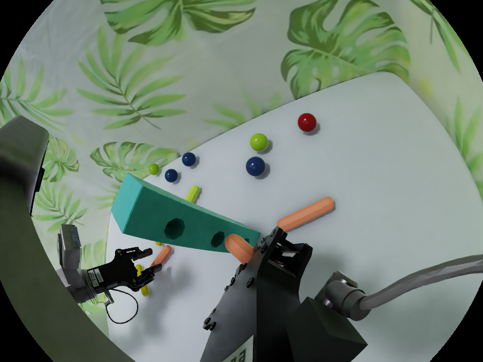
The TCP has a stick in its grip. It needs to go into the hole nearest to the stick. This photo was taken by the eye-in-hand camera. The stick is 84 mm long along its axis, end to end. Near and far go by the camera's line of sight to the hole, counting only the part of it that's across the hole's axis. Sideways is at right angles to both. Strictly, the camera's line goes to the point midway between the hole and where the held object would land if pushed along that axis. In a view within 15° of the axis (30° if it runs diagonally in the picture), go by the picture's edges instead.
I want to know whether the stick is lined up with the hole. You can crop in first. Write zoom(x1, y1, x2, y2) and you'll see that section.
zoom(170, 190, 270, 290)
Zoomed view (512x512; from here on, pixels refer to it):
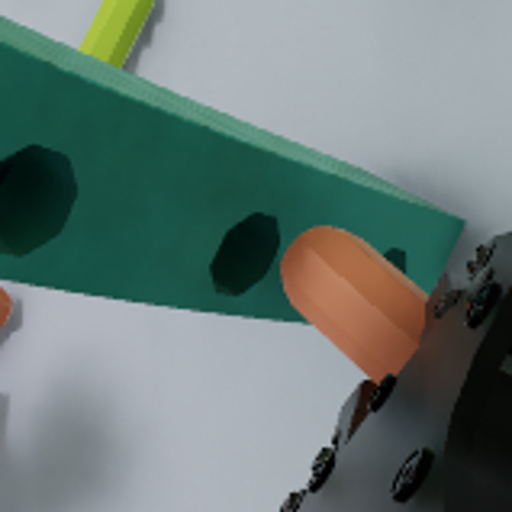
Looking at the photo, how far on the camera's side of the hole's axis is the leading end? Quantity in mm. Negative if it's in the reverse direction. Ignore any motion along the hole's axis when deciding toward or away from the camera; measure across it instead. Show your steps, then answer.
Leading end at (304, 251), hole at (246, 255)
Gap along the axis ≈ 11.1 mm
Pushed straight in, it lands at (267, 228)
Its miss has a component of 3.3 px farther from the camera
Scale that way ≈ 2.68 px/mm
Offset = 3.3 / 2.68 = 1.2 mm
Answer: -1.2
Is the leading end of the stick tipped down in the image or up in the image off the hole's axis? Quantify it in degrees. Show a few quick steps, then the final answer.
Leading end at (304, 251)
30 mm back along its center line: (405, 341)
If it were straight, that would be at (417, 317)
The difference has a component of 27.1 px down in the image
At about 5.09 px/mm, that's 27.1 / 5.09 = 5.3 mm
Its back end leans asin(5.3 / 30) = 10° that way, so its leading end points up in the image
Answer: Up, 10°
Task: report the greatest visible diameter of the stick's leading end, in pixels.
73 px
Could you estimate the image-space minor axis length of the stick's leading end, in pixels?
34 px
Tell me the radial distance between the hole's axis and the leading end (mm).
7.5 mm
